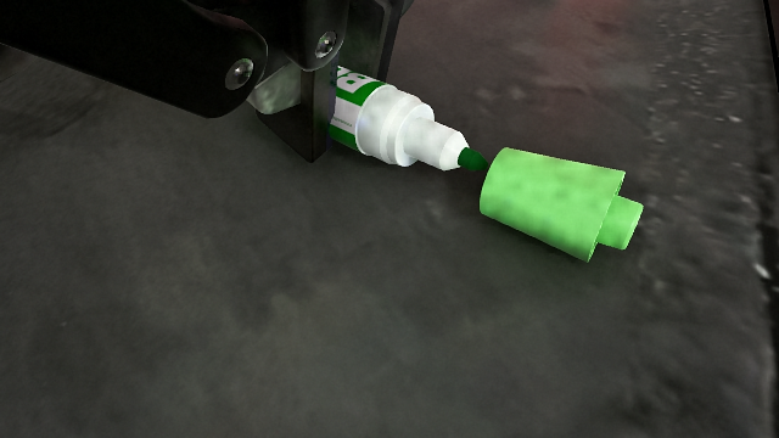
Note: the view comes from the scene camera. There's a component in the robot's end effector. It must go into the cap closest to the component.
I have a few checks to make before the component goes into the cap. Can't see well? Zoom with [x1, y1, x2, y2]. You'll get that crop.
[360, 70, 530, 240]
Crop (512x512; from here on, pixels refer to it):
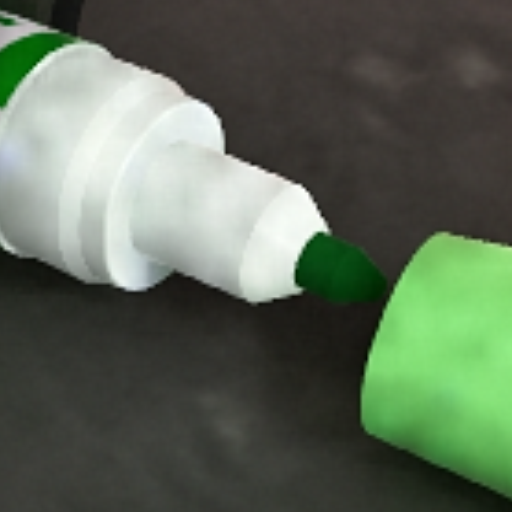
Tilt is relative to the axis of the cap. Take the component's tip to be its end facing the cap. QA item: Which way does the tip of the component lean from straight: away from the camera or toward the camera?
The tip leans 3° toward the camera.
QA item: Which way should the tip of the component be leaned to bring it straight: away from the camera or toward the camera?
The tip should be leaned 3° away from the camera.
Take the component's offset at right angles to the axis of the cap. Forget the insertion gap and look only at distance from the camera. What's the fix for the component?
Move it away from the camera.
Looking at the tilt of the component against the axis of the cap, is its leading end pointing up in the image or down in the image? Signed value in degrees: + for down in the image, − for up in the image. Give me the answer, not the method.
+5
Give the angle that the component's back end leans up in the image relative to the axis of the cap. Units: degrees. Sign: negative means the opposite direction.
+5
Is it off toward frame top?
Yes
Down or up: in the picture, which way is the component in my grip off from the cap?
up
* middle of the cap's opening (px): (407, 335)
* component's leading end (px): (382, 290)
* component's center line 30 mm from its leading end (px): (60, 153)
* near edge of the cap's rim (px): (380, 327)
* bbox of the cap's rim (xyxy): [364, 242, 448, 424]
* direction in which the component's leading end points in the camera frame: [0.77, 0.43, -0.48]
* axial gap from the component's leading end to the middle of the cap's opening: 2.1 mm
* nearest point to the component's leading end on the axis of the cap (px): (380, 326)
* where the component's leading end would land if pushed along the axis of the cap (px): (410, 299)
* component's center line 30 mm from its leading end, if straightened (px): (39, 179)
